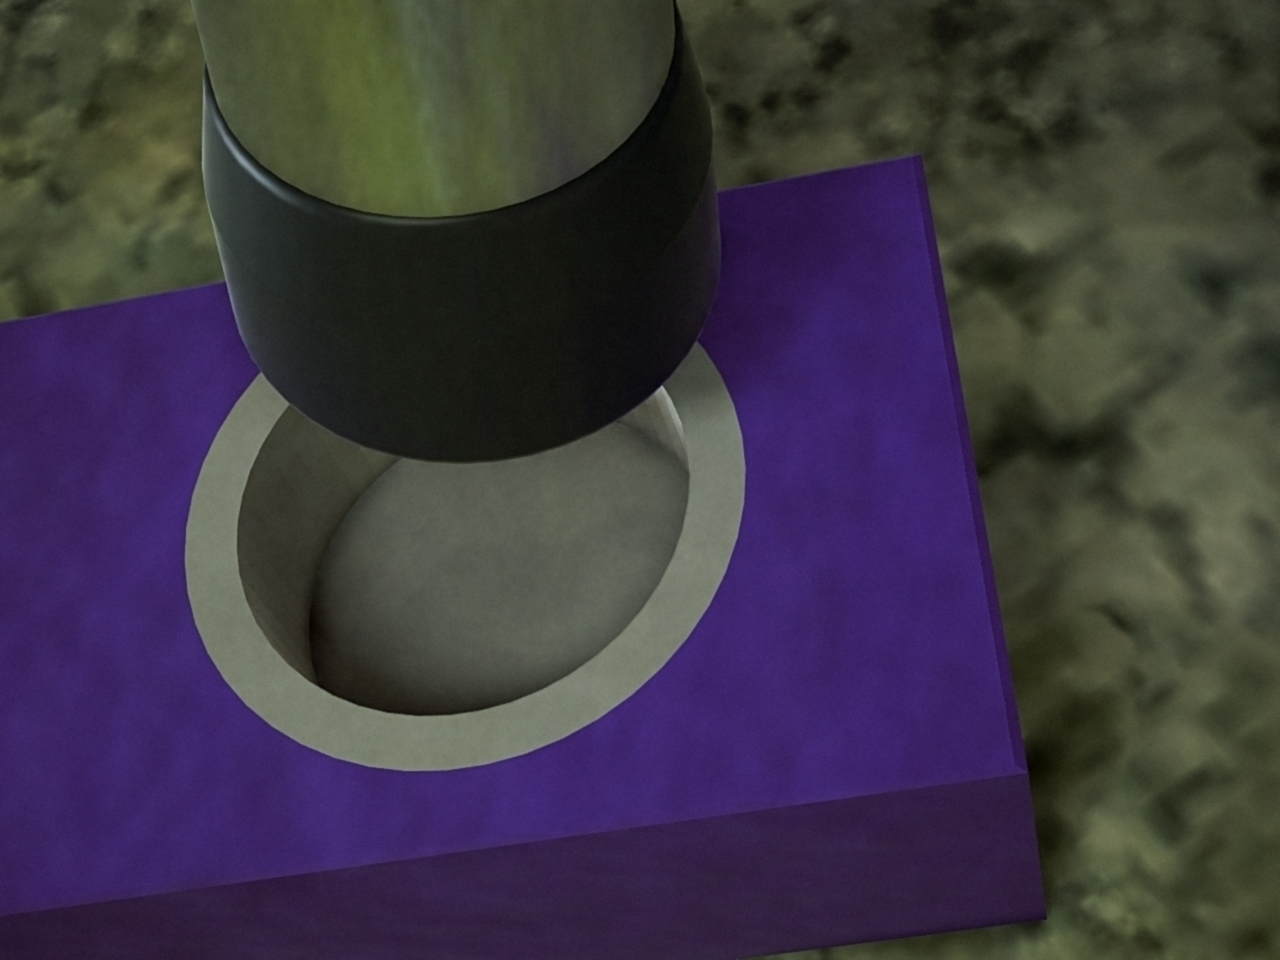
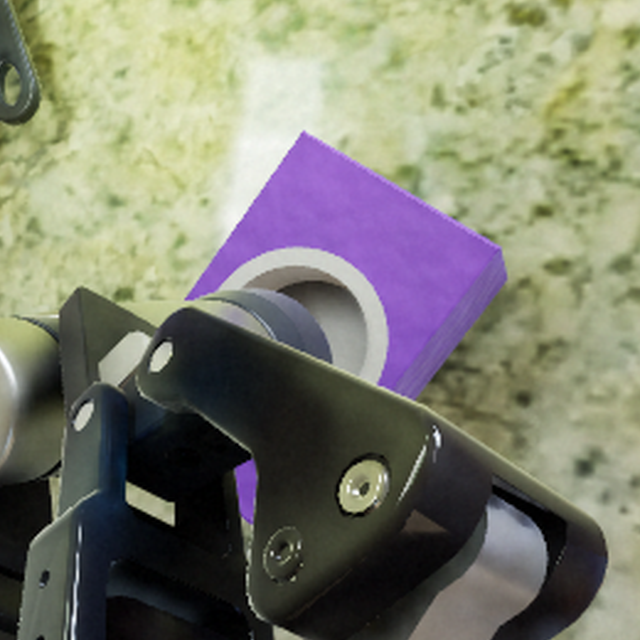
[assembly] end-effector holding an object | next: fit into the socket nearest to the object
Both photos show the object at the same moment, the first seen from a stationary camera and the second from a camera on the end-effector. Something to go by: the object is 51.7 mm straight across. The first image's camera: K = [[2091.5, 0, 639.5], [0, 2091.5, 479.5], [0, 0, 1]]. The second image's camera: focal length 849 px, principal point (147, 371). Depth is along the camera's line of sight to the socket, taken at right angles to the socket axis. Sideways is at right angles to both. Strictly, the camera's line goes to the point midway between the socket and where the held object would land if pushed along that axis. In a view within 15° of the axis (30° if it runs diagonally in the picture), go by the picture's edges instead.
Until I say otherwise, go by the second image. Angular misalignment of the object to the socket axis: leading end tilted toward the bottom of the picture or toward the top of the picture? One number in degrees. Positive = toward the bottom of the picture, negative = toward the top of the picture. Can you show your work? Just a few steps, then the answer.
Leading end at (256, 370)
50 mm back along its center line: (184, 379)
If it were straight, that would be at (198, 348)
The difference has a component of 33.5 px toward the bottom of the picture
At about 3.72 px/mm, that's 33.5 / 3.72 = 9.0 mm
Its rear end leans asin(9.0 / 50) = 10° that way, so its leading end points toward the top of the picture
So: -10
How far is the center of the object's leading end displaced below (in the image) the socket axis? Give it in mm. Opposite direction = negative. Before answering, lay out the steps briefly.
Leading end at (256, 370), socket at (289, 341)
Gap along the axis ≈ 33.6 mm
Pushed straight in, it lands at (286, 381)
Its miss has a component of 37.2 px toward the bottom of the picture
Scale that way ≈ 2.81 px/mm
Offset = 37.2 / 2.81 = 13.2 mm
So: 13.2
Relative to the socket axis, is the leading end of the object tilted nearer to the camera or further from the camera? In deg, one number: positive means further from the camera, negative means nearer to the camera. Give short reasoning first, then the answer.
Leading end at (256, 370)
50 mm back along its center line: (184, 379)
If it were straight, that would be at (198, 348)
The difference has a component of 1.5 px further from the camera
At about 3.42 px/mm, that's 1.5 / 3.42 = 0.4 mm
Its rear end leans asin(0.4 / 50) = 0° that way
So: 0
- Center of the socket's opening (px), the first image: (459, 498)
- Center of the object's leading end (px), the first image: (477, 266)
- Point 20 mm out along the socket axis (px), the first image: (408, 412)
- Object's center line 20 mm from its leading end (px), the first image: (457, 139)
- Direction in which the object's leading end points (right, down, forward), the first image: [0.03, 0.53, 0.85]
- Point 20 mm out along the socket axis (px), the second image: (272, 333)
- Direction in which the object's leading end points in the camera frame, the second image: [0.50, -0.05, 0.86]
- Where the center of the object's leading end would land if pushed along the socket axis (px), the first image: (553, 427)
